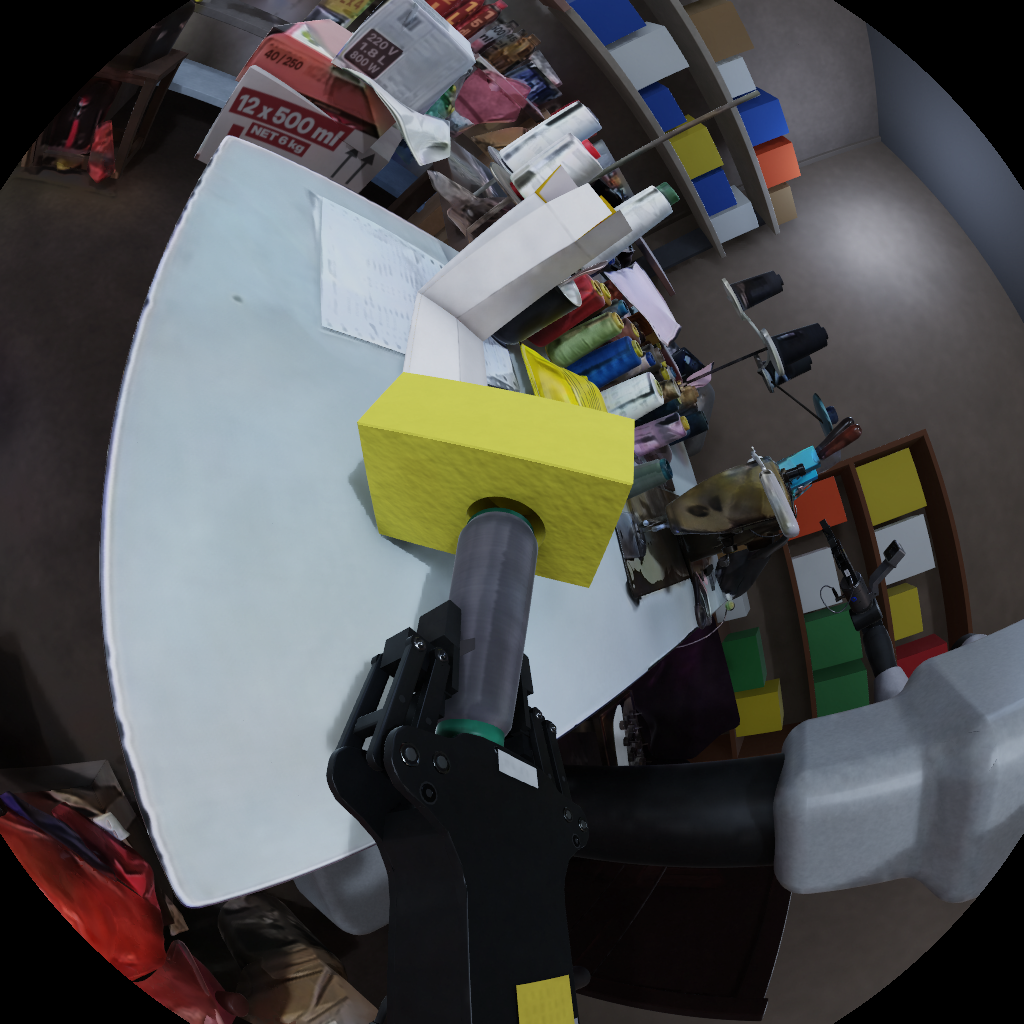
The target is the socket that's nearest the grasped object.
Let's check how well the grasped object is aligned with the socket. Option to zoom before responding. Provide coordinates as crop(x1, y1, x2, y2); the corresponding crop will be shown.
crop(310, 420, 620, 730)
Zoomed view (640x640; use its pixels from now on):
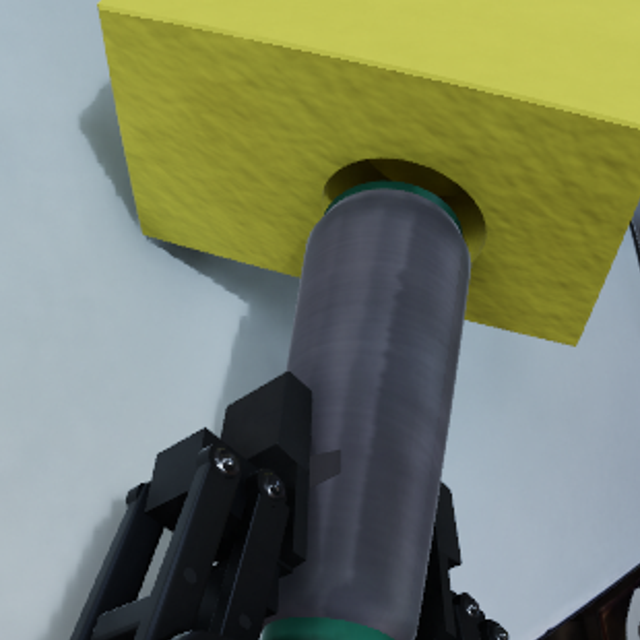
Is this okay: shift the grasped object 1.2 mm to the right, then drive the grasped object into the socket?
No. Tilt the grasped object's rear end 7° to the left and 10° further from the camera, pivoting on its leading end. Then make that move, and slide it straight in.
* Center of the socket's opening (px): (402, 221)
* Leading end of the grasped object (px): (391, 237)
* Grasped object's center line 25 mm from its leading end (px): (380, 312)
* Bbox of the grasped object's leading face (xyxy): [320, 181, 463, 288]
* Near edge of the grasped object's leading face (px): (408, 183)
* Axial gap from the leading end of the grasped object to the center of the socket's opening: 6.1 mm
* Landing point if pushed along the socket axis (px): (397, 219)
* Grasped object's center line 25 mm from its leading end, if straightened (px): (362, 320)
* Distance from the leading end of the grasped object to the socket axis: 1.2 mm
